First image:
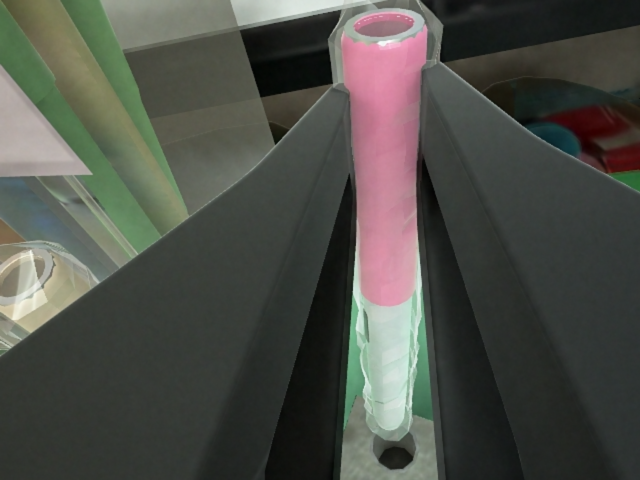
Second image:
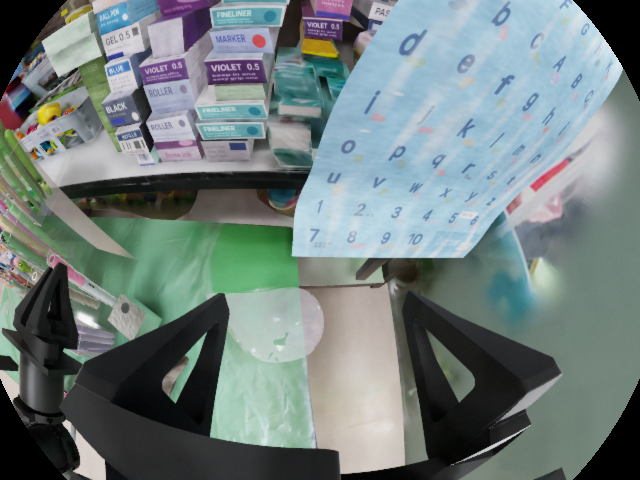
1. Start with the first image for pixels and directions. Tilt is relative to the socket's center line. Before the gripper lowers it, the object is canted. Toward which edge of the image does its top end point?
Right

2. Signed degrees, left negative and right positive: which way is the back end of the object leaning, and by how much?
+3°

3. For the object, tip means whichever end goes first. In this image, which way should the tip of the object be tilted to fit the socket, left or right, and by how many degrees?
Right, 3 degrees

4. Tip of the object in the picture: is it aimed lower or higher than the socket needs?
lower

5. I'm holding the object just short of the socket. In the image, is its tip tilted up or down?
Down

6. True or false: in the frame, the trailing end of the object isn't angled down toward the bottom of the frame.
True

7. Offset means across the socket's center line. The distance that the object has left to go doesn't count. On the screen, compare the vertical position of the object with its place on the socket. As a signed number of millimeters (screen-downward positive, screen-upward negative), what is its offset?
-2 mm

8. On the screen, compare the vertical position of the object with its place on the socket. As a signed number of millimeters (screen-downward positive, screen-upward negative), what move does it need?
+2 mm

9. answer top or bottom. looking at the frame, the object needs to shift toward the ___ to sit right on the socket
bottom
